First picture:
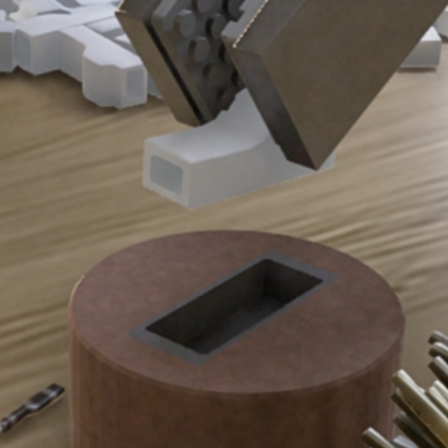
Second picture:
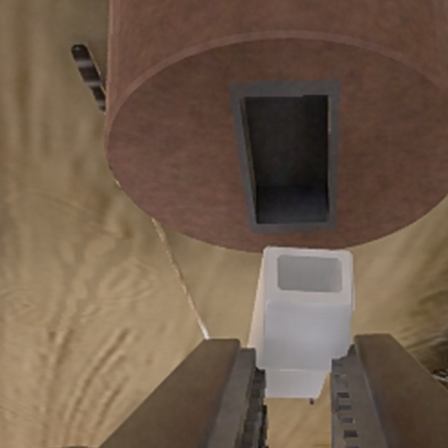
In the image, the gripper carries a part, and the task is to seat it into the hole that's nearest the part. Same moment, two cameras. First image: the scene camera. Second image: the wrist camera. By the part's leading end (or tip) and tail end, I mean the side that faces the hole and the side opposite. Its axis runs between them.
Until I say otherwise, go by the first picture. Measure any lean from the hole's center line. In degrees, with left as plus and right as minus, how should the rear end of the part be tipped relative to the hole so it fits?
+2.1°
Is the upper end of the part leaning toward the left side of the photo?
No
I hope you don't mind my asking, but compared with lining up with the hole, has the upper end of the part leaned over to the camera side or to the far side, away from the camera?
Far side
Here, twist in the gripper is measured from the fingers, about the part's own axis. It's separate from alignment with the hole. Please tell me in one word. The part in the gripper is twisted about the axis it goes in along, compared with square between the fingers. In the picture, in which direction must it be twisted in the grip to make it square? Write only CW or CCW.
CCW
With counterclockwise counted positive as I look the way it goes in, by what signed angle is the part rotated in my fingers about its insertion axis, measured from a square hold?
-8.5°
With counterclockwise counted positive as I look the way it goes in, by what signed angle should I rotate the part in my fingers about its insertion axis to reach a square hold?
8.5°
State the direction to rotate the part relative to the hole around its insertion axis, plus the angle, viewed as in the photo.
counterclockwise, 9.0°
